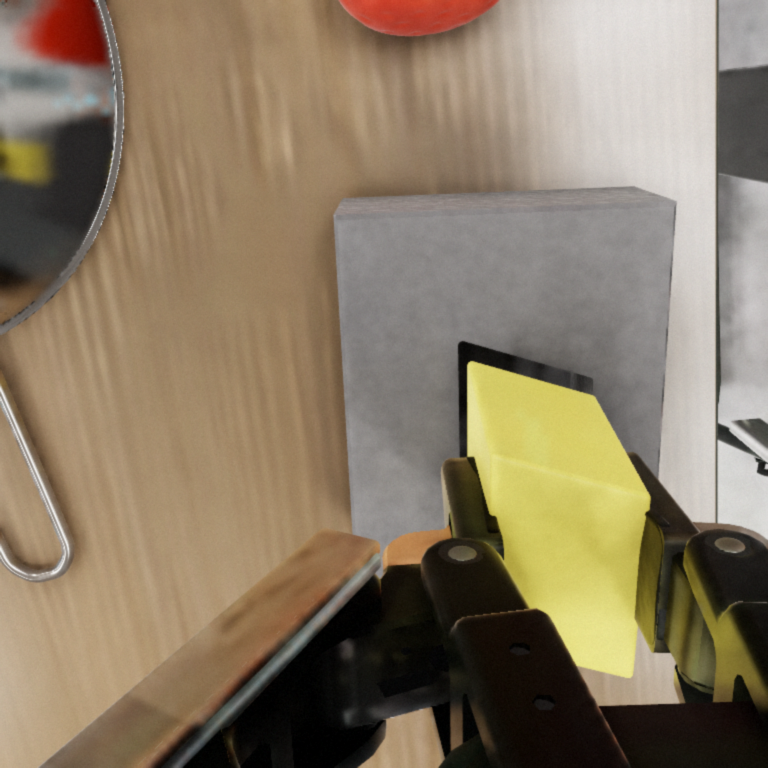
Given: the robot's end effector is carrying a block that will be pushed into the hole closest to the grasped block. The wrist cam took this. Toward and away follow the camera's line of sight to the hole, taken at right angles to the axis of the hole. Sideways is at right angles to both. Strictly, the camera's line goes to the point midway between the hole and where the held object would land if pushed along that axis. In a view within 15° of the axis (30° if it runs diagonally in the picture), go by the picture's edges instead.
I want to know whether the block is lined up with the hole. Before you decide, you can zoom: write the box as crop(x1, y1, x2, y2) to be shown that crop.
crop(330, 300, 720, 690)
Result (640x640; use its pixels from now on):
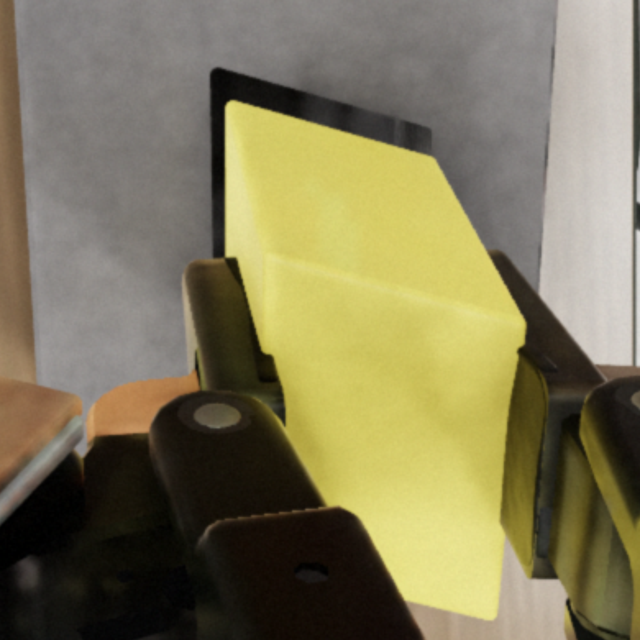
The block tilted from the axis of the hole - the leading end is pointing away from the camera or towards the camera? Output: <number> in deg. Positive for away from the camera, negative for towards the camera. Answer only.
-5
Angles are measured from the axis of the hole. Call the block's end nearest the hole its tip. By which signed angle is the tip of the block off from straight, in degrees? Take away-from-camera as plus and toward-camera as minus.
-5°
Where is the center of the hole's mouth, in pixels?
(320, 242)
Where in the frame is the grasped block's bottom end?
(326, 263)
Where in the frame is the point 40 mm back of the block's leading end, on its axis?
(388, 448)
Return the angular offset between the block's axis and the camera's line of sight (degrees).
31 degrees
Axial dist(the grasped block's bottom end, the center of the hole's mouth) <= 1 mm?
no
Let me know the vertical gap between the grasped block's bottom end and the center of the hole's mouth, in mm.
8.1 mm
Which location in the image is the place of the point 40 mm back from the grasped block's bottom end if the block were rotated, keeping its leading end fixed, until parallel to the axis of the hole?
(384, 417)
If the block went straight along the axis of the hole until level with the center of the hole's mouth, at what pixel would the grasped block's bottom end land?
(317, 239)
